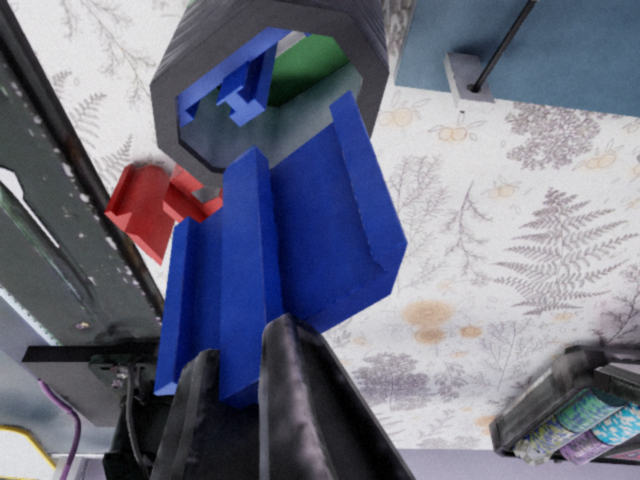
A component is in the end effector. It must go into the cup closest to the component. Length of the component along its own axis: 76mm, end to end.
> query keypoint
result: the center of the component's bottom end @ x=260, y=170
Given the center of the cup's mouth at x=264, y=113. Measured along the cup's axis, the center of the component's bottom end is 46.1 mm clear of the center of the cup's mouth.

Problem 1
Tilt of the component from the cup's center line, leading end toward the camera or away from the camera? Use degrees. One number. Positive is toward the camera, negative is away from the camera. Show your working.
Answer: Leading end at x=260, y=170
50 mm back along its center line: x=270, y=297
If it were straight, that would be at x=237, y=308
The difference has a component of 12.9 px toward the camera
At about 2.31 px/mm, that's 12.9 / 2.31 = 5.6 mm
Its rear end leans asin(5.6 / 50) = 6° that way, so its leading end points away from the camera
=> -6
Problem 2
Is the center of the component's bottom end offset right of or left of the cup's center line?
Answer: right
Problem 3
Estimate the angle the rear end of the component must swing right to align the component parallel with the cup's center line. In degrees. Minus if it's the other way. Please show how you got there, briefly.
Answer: Leading end at x=260, y=170
50 mm back along its center line: x=270, y=297
If it were straight, that would be at x=237, y=308
The difference has a component of 29.5 px right
At about 4.24 px/mm, that's 29.5 / 4.24 = 7.0 mm
Its rear end leans asin(7.0 / 50) = 8° that way, so its leading end points left
=> -8
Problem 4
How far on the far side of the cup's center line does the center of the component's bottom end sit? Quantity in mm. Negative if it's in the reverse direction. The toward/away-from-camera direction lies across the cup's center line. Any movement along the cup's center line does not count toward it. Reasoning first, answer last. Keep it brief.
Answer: Leading end at x=260, y=170, cup at x=264, y=113
Gap along the axis ≈ 46.1 mm
Pushed straight in, it lands at x=274, y=88
Its miss has a component of 27.0 px toward the camera
Scale that way ≈ 2.27 px/mm
Offset = 27.0 / 2.27 = 11.9 mm
=> -11.9
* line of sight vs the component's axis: 36°
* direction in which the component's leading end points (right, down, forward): [-0.13, -0.70, 0.70]
